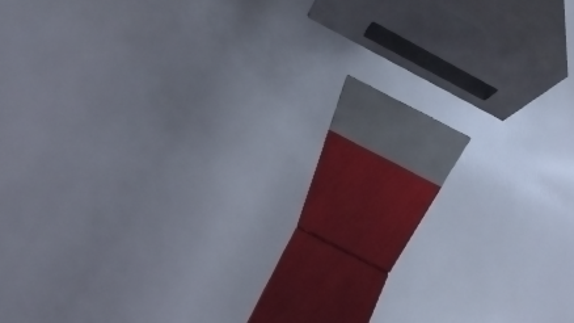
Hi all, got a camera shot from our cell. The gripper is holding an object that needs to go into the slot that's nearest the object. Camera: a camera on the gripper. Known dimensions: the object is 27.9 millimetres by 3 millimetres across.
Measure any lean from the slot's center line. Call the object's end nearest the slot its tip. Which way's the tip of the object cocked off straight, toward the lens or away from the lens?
Toward

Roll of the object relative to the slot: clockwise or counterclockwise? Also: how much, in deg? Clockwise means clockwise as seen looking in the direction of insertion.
Counterclockwise, 10.4°

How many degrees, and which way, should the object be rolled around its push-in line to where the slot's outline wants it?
10.4° clockwise.

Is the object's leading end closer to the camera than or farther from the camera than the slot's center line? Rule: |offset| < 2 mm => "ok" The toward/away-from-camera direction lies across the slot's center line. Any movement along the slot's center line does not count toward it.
Farther

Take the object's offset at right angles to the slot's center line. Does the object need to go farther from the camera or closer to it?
Closer to the camera, by 6.5 mm.

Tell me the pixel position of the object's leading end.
(407, 107)

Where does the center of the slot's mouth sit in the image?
(431, 63)

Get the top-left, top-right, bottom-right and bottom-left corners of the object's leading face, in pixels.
(347, 73), (472, 137), (466, 141), (345, 79)

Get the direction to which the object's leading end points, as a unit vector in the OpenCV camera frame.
[0.42, -0.81, 0.41]

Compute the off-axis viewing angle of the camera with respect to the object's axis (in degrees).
66.5°

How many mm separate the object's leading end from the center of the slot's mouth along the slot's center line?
7.4 mm

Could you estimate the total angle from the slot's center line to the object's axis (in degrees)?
17.2°

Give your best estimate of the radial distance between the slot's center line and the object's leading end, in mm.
7.0 mm
